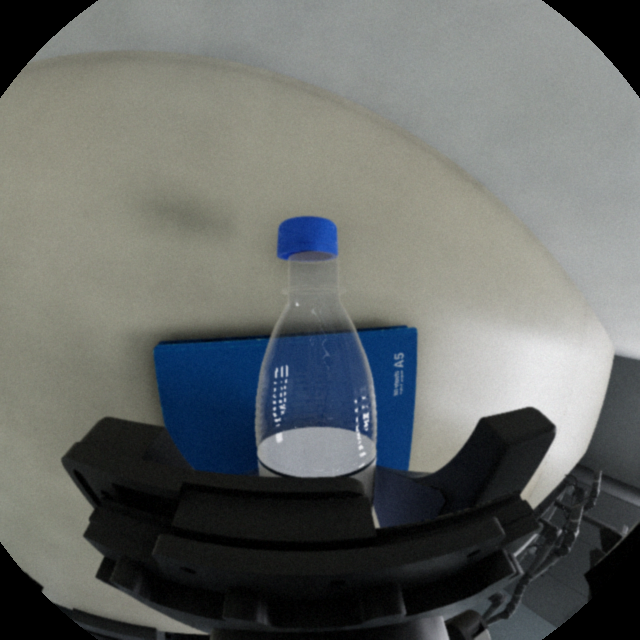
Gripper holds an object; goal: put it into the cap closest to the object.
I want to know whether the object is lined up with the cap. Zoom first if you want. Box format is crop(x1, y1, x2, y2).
crop(120, 220, 390, 490)
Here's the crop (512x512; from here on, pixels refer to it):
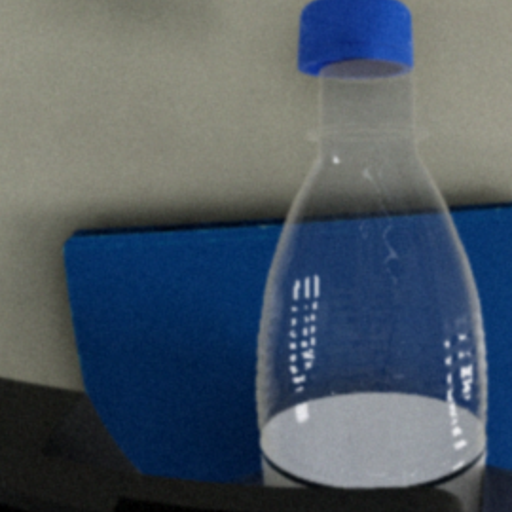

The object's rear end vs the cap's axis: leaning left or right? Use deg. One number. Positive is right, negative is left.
+1

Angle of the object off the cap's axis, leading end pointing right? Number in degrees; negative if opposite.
-1

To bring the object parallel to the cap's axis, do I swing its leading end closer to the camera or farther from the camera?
closer

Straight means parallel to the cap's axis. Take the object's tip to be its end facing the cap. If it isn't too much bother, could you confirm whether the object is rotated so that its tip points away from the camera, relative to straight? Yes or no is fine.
Yes

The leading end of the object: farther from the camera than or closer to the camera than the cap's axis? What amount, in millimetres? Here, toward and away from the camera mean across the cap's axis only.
Hard to tell from this view: probably between 11 mm closer and 1 mm farther. A closer look or another angle would help.

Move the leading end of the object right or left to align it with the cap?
left

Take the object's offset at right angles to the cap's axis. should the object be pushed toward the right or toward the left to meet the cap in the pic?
toward the left
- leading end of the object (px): [366, 72]
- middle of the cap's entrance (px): [355, 69]
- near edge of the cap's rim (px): [355, 59]
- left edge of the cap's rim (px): [307, 69]
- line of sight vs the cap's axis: 79 degrees
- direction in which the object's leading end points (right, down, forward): [-0.02, -1.00, 0.03]
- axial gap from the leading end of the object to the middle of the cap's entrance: 1 mm
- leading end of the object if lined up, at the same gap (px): [355, 74]
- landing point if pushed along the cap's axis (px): [366, 67]
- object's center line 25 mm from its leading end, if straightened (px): [366, 166]
